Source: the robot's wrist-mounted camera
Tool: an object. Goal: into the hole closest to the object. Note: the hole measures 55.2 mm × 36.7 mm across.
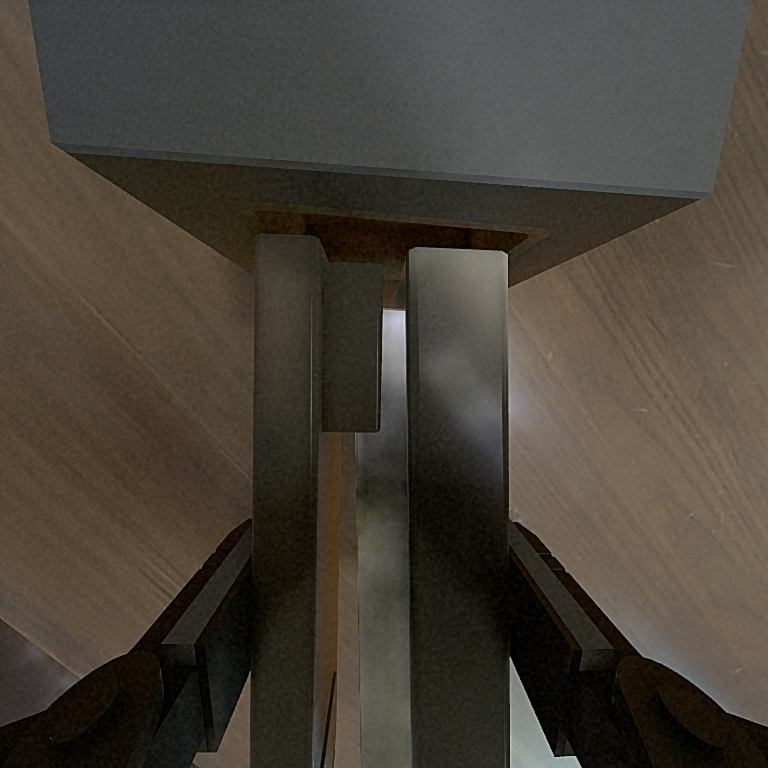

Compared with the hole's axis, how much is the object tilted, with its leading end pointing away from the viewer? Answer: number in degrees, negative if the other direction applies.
+7
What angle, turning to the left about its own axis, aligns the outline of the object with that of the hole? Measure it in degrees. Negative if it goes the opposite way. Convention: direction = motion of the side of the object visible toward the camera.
-1
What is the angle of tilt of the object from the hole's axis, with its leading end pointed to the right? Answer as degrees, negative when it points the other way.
0
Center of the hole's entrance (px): (392, 258)
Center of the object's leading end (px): (384, 276)
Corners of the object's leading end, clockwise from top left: (252, 230), (518, 242), (456, 301), (306, 296)
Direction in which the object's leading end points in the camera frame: [0.02, -1.00, -0.02]
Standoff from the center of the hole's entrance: 4.5 mm
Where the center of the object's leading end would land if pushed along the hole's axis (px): (385, 259)
